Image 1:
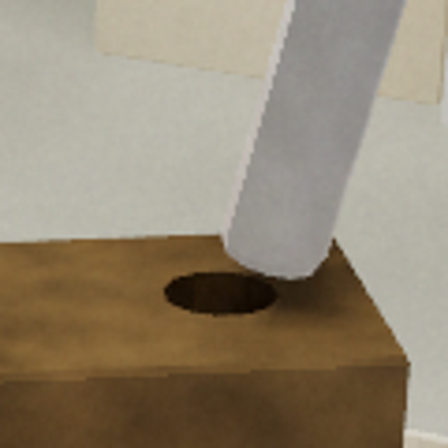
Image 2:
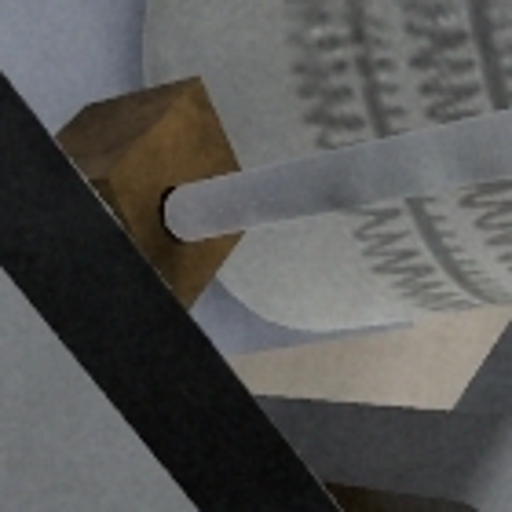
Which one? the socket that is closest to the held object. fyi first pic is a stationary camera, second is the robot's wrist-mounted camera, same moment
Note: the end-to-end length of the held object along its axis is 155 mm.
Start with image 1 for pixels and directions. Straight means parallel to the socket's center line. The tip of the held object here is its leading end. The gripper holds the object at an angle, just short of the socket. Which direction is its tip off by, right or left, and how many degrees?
Left, 13 degrees
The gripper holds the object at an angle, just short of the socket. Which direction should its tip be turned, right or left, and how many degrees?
Right, 13 degrees
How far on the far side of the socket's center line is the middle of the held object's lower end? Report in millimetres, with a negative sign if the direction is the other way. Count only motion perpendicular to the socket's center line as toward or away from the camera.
-0.7
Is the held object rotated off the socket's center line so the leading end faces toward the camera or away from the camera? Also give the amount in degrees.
away, 3°
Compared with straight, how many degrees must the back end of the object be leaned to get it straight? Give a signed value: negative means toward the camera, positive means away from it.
+3°
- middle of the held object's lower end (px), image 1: (268, 260)
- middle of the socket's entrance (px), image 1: (220, 293)
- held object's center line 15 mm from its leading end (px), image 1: (325, 72)
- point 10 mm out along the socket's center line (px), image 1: (226, 165)
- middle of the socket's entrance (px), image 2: (175, 215)
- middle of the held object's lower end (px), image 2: (180, 214)
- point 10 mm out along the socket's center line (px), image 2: (232, 203)
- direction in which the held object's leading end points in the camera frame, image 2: [-0.72, 0.29, 0.63]
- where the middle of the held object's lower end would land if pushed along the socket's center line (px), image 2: (162, 218)
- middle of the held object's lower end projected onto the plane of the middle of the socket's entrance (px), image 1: (266, 298)
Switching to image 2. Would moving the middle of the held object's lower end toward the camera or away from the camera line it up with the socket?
away
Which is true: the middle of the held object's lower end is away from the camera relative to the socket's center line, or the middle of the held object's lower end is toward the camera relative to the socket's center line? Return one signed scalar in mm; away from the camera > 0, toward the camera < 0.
-3.5
